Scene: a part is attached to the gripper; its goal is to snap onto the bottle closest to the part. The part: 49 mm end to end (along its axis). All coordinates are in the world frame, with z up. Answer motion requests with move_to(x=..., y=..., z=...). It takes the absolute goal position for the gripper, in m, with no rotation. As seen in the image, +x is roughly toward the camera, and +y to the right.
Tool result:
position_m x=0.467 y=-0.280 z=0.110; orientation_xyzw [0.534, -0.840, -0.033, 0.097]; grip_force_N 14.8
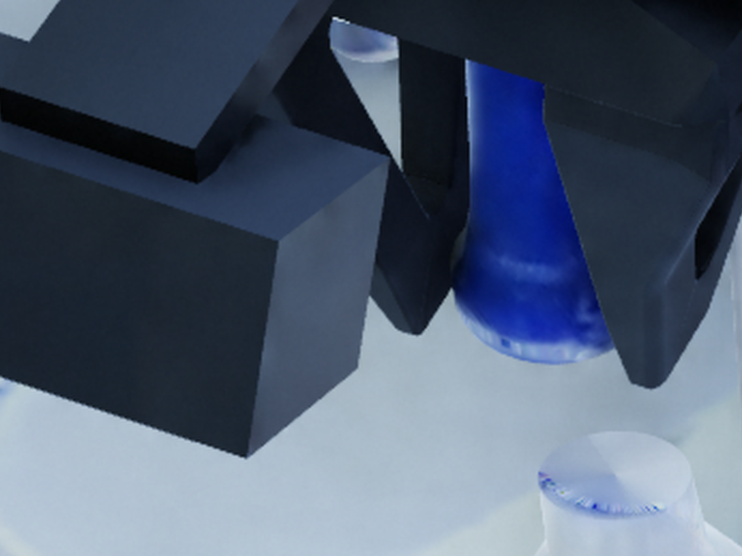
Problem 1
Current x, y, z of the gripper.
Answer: x=0.467 y=-0.280 z=0.110
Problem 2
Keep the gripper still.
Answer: move_to(x=0.467, y=-0.280, z=0.110)
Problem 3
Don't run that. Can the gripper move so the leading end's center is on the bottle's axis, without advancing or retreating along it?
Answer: move_to(x=0.474, y=-0.274, z=0.110)
